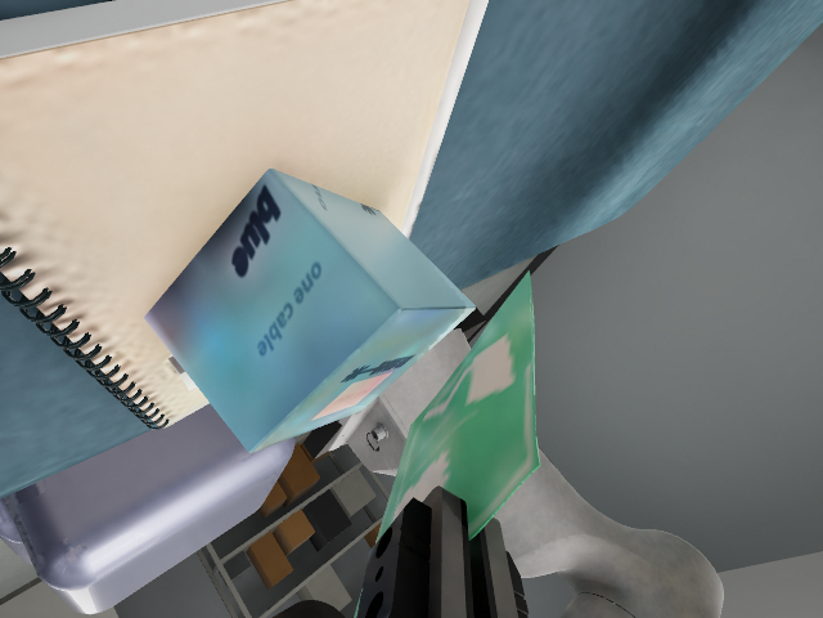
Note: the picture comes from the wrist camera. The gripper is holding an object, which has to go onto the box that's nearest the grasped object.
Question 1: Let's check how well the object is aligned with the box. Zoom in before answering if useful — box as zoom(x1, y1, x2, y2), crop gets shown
zoom(140, 128, 630, 618)
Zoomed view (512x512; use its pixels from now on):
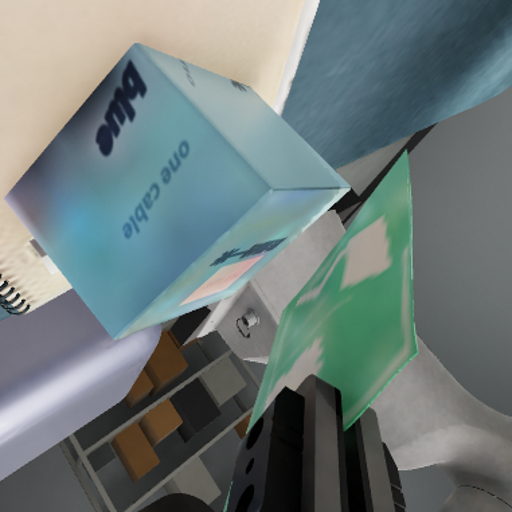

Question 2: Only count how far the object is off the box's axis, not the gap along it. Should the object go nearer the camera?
No

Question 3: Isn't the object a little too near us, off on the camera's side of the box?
Yes

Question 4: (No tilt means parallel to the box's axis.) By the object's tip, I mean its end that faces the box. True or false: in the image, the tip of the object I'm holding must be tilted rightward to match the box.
True

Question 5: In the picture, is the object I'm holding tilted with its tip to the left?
Yes

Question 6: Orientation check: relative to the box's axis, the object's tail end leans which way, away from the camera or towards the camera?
away

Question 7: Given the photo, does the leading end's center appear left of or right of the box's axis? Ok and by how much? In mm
right, 3.6 mm

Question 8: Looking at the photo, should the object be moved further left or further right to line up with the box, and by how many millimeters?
Further left, 3.6 mm

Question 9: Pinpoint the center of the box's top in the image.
[248, 255]

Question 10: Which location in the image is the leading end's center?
[305, 314]

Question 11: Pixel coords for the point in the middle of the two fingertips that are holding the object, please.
[317, 441]

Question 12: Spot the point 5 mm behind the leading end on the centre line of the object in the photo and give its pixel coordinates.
[319, 322]

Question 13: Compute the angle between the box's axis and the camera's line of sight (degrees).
78°

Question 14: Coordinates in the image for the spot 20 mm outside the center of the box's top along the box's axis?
[281, 300]

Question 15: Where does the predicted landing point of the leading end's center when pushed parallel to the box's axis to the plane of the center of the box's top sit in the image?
[249, 238]
